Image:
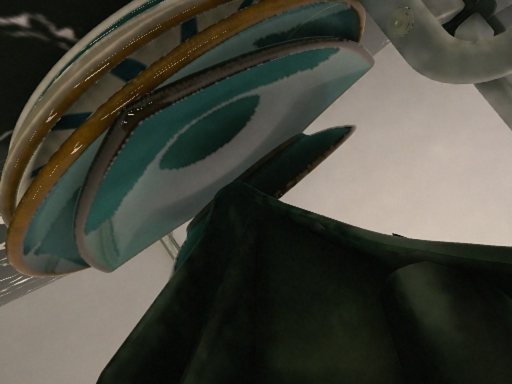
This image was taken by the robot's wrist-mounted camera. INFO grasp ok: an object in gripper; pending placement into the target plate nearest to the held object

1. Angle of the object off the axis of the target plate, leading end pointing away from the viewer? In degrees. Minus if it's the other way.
-1

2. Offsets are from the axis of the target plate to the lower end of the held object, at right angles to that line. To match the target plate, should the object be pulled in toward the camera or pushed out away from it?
Pulled in

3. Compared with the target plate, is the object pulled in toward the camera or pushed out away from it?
Pushed out

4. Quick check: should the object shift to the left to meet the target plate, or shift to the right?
It should shift to the right.

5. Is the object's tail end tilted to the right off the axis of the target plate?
Yes

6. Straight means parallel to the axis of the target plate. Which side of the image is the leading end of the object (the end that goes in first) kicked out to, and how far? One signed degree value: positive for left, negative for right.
5°

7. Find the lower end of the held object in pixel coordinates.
[245, 182]

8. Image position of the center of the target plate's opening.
[241, 156]

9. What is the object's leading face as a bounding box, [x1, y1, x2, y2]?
[185, 132, 303, 230]

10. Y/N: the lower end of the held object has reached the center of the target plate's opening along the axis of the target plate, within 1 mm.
No

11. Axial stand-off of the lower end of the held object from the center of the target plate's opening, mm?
14.9 mm

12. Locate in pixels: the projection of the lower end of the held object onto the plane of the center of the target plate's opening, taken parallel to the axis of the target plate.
[234, 166]
